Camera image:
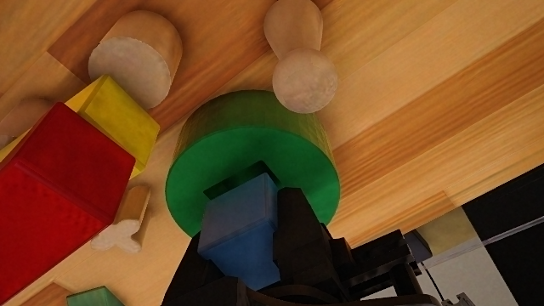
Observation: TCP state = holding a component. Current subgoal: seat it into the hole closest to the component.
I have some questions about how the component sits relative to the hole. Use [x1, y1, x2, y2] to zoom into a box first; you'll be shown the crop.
[110, 46, 370, 306]
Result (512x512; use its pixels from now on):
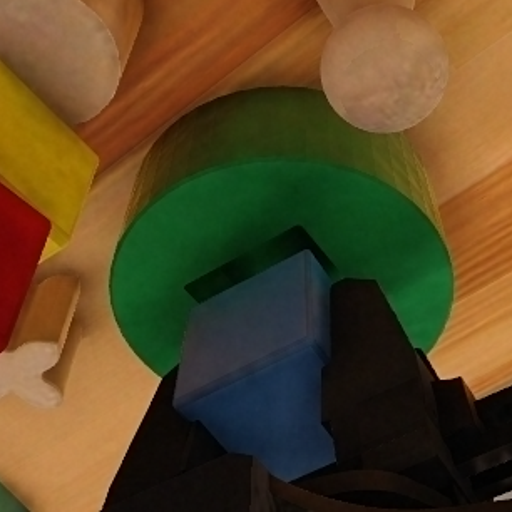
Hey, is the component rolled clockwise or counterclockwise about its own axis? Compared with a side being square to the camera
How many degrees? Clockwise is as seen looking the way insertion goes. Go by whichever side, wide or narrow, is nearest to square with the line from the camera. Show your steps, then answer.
Across its leading end, its midline runs from (228, 357) to (346, 299)
Square to the camera, that would run from (217, 329) to (355, 328)
So it's rolled about 31° counterclockwise
Answer: Counterclockwise, 31 degrees
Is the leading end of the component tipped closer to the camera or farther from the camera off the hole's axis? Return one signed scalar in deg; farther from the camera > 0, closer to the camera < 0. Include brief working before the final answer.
If it were straight, the component would be seen about 44° from end-on
It's seen about 38° from end-on
Its rear end leans 44 - 38 = 6° closer to the camera, so its leading end points farther from the camera
Answer: 6
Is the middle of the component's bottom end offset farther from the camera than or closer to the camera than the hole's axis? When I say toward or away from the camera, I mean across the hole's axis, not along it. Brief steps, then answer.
Leading end at (286, 328), hole at (283, 303)
Gap along the axis ≈ 14.2 mm
Pushed straight in, it lands at (286, 283)
Its miss has a component of 19.6 px closer to the camera
Scale that way ≈ 3.34 px/mm
Offset = 19.6 / 3.34 = 5.9 mm
Answer: Closer
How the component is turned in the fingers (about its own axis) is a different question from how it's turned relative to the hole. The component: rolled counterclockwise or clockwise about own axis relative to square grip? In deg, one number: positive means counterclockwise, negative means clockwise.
1
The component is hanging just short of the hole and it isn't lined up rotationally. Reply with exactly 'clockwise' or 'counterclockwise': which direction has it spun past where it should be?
clockwise
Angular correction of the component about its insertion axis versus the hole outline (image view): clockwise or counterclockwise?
counterclockwise
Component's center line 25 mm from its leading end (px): (286, 415)
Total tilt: 6 degrees
